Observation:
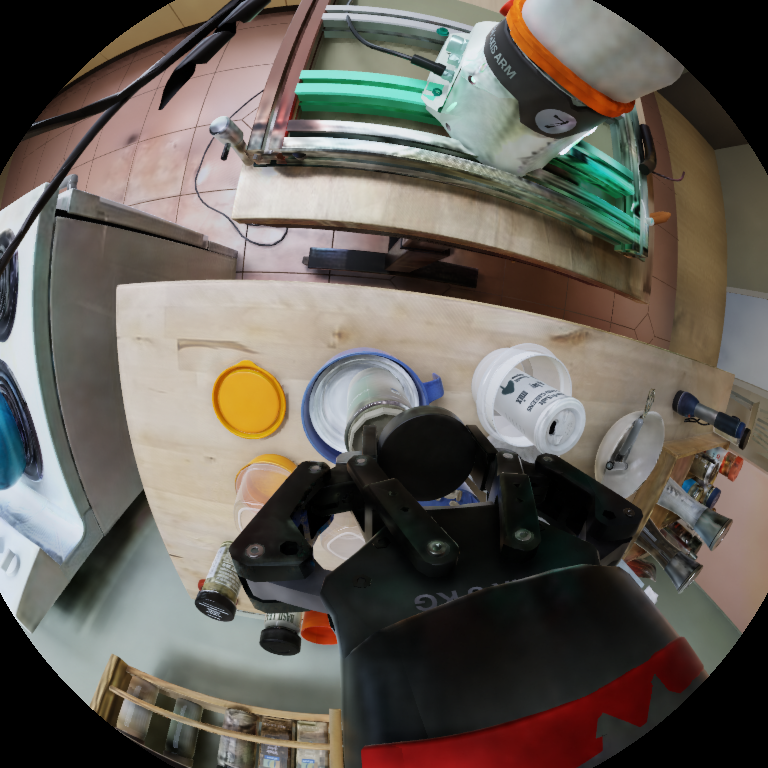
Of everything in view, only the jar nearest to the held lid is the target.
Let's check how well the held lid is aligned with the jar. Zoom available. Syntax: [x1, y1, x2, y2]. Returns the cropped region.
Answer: [330, 290, 590, 550]
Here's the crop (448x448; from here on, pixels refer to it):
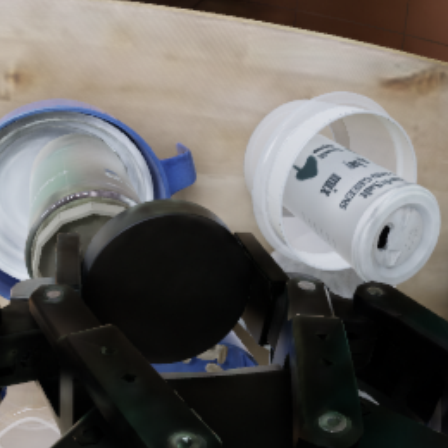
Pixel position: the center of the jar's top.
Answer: (96, 269)
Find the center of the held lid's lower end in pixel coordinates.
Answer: (162, 276)
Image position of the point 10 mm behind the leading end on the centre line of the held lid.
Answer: (168, 290)
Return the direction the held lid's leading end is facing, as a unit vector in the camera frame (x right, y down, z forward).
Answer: [-0.06, -0.23, 0.97]
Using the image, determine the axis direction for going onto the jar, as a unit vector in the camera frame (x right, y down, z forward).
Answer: [-0.10, -0.28, 0.95]
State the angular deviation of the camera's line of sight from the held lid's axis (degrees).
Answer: 28°
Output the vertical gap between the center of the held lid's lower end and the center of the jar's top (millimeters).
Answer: 20.1 mm
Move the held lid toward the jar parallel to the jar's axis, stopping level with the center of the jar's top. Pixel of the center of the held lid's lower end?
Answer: (149, 247)
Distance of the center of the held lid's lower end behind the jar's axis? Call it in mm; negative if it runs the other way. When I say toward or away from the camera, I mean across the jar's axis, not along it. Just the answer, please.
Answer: -1.4
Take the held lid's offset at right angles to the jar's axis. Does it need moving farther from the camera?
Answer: Yes.
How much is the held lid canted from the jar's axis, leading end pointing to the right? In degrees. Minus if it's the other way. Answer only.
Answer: 1
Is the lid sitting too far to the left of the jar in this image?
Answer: No
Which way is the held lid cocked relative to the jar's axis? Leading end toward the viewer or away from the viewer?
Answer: Away
